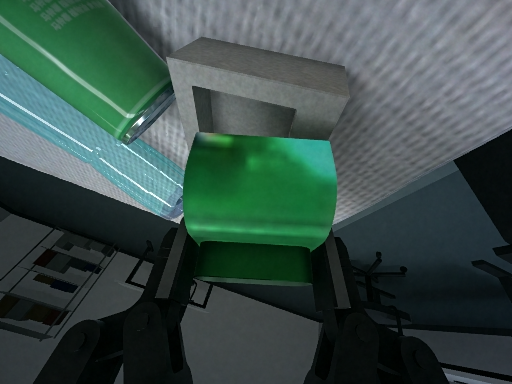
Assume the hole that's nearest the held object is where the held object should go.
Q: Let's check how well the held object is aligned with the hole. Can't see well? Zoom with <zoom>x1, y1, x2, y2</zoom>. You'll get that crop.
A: <zoom>160, 0, 470, 310</zoom>
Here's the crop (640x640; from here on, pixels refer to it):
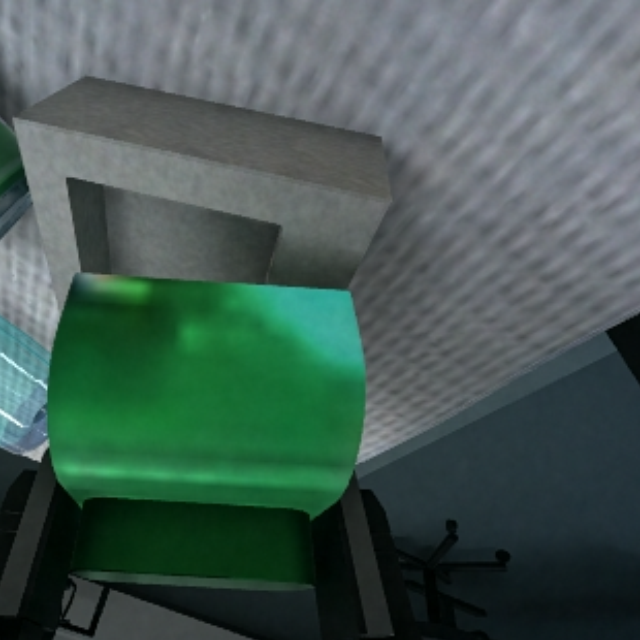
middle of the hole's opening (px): [167, 293]
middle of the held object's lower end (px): [204, 363]
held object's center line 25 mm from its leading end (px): [201, 442]
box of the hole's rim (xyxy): [65, 175, 283, 375]
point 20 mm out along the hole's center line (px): [149, 331]
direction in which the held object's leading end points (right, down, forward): [0.05, -0.86, 0.51]
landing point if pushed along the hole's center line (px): [224, 304]
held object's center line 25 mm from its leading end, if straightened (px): [181, 433]
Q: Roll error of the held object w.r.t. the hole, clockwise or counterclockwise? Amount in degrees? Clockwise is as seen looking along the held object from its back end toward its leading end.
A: 3° counterclockwise
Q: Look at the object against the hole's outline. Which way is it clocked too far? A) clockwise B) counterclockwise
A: B
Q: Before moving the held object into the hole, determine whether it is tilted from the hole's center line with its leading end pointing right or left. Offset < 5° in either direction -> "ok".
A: left
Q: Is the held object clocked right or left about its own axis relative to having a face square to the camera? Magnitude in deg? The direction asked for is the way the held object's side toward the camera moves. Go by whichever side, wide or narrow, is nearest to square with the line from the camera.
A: 2° right
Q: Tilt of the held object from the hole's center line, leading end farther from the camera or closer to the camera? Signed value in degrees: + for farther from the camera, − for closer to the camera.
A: -4
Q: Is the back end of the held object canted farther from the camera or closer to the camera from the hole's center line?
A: farther
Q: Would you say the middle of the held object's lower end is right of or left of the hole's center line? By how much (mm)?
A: 19.2 mm right
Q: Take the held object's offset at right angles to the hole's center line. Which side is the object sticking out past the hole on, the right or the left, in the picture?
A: right
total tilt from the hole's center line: 14°
